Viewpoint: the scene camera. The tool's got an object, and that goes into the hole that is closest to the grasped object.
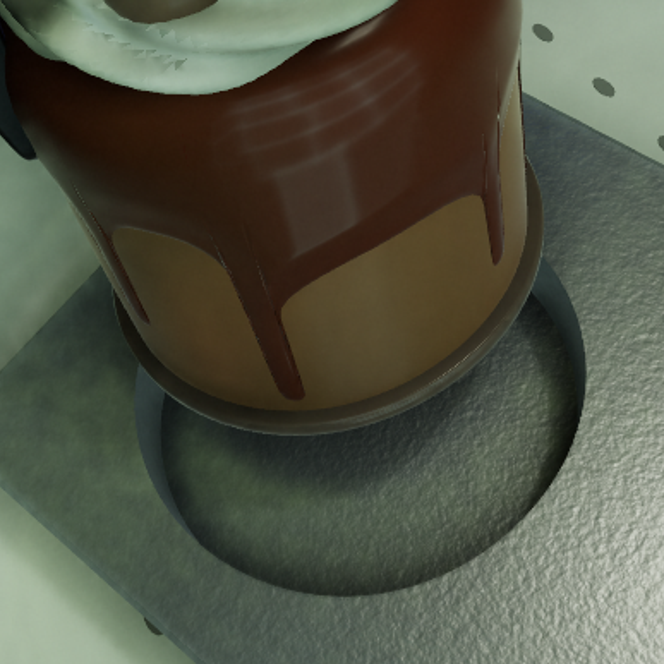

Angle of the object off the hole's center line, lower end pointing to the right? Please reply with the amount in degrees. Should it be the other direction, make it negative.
0
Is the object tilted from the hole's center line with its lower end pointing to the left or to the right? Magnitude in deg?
0°
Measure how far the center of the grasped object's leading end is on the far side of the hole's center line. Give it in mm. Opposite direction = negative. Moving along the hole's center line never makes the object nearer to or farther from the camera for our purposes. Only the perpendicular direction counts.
19
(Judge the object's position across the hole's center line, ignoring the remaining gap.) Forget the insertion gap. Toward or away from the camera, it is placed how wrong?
Too far away from the camera
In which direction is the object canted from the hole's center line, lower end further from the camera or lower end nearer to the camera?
Nearer
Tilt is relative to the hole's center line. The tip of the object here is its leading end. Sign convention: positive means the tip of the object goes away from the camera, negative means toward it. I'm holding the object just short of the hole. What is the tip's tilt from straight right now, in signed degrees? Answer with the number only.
-5
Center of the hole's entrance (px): [349, 372]
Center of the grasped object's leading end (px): [320, 247]
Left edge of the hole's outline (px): [134, 436]
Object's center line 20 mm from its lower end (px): [290, 143]
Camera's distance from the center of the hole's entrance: 13.1 cm
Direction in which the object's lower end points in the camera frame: [0.19, 0.41, 0.89]
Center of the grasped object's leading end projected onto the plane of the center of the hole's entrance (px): [324, 262]
